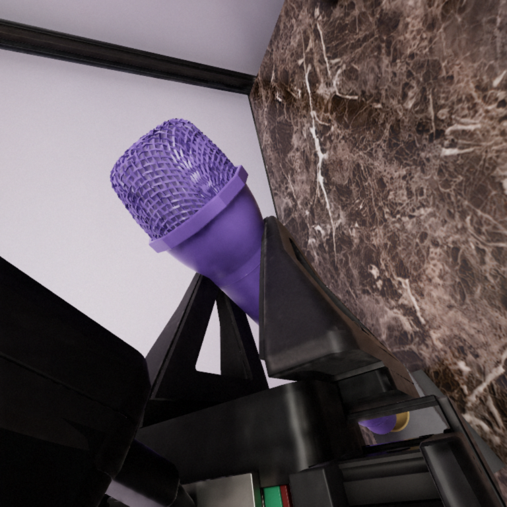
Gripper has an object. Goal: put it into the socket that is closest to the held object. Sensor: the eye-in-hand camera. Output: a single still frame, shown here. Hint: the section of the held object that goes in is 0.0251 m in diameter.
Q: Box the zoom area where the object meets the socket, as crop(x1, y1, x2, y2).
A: crop(350, 380, 450, 480)
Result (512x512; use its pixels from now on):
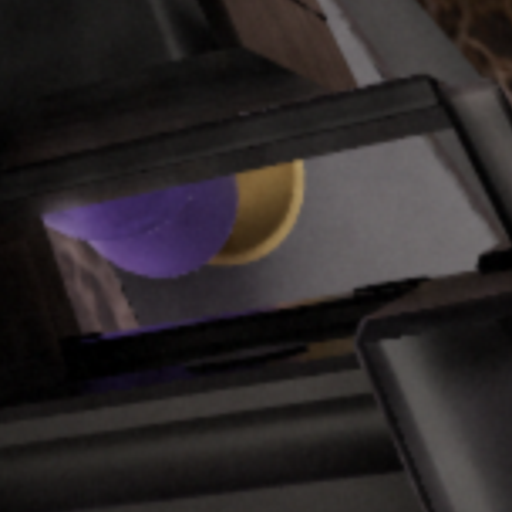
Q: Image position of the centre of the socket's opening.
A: (198, 153)
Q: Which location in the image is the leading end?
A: (150, 184)
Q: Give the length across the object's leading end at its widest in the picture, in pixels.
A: 190 px
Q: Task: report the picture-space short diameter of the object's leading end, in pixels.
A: 167 px
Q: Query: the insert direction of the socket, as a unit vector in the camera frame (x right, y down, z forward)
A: [0.60, 0.54, 0.59]
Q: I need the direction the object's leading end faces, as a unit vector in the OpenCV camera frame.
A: [0.58, 0.70, 0.41]
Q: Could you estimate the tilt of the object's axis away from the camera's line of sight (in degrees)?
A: 27.5 degrees
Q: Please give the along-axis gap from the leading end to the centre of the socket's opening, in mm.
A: 16.0 mm
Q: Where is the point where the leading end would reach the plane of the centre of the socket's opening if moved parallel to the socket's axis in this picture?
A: (183, 203)
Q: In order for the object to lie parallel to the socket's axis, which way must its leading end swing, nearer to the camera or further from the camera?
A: Further
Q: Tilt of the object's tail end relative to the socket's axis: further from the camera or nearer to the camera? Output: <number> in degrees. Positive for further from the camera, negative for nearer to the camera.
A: +8.8
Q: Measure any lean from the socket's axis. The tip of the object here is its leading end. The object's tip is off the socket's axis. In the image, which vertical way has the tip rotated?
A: Down
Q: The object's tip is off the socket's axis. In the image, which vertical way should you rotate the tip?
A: Up
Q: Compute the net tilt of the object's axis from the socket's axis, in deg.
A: 13.6 degrees
